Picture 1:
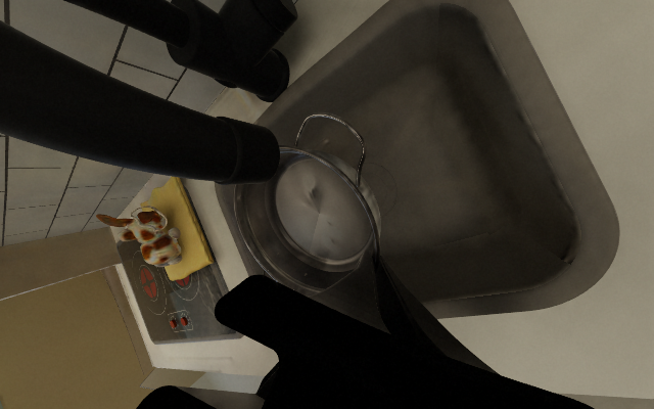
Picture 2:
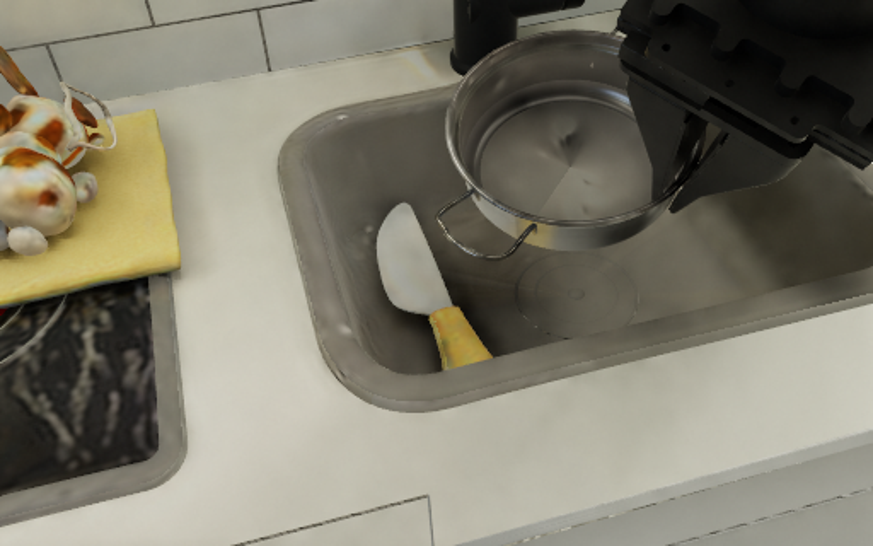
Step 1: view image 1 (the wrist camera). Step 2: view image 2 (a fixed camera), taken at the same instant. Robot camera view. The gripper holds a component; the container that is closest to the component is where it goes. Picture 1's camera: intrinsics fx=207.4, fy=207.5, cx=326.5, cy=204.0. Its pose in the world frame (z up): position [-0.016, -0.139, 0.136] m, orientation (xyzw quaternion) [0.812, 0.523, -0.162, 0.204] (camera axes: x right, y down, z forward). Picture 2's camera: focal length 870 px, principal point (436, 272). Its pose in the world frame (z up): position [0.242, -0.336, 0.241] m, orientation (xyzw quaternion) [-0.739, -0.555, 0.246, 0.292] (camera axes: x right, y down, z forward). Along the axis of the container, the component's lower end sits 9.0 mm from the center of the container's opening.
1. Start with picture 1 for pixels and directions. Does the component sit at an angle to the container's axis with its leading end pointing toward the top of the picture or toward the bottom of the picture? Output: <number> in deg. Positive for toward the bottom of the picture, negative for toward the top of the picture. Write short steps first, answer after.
Leading end at (319, 213)
30 mm back along its center line: (294, 234)
If it were straight, that would be at (293, 223)
The difference has a component of 10.6 px toward the bottom of the picture
At about 1.74 px/mm, that's 10.6 / 1.74 = 6.1 mm
Its tail end leans asin(6.1 / 30) = 12° that way, so its leading end points toward the top of the picture
=> -12

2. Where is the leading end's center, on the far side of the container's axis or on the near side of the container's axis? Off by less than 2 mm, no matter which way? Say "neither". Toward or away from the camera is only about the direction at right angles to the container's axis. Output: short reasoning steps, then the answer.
Picture 1: leading end at (319, 213), container at (331, 204)
Picture 2: leading end at (569, 169), container at (580, 179)
Let g be the gap along the axis, d the offset away from picture 1's camera, and s the offset downward in picture 1
s ≈ 2.6 mm
In picture 1 it looks 9.8 mm out along the axis: 0.48 g + 0.88 d - 0.02 s = 9.8
In picture 2 it looks 4.0 mm out along the axis: 0.78 g - 0.23 d - 0.58 s = 4.0
Solving: g = 8.9 mm, d = 6.3 mm
=> Far side

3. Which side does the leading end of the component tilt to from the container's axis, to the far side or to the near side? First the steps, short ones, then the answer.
Leading end at (319, 213)
30 mm back along its center line: (294, 234)
If it were straight, that would be at (293, 223)
The difference has a component of 3.5 px to the far side
At about 1.34 px/mm, that's 3.5 / 1.34 = 2.6 mm
Its tail end leans asin(2.6 / 30) = 5° that way, so its leading end points to the near side
=> Near side

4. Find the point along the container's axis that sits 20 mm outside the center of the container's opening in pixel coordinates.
(317, 209)

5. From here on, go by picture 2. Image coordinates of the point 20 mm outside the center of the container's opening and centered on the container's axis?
(584, 141)

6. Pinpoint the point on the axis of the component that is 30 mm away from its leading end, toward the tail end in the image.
(573, 119)

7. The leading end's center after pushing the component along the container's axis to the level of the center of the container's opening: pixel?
(568, 185)

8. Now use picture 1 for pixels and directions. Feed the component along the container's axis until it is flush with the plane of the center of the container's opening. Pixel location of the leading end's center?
(326, 210)

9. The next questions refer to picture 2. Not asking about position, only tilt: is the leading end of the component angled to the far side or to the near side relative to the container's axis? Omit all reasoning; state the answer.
Far side
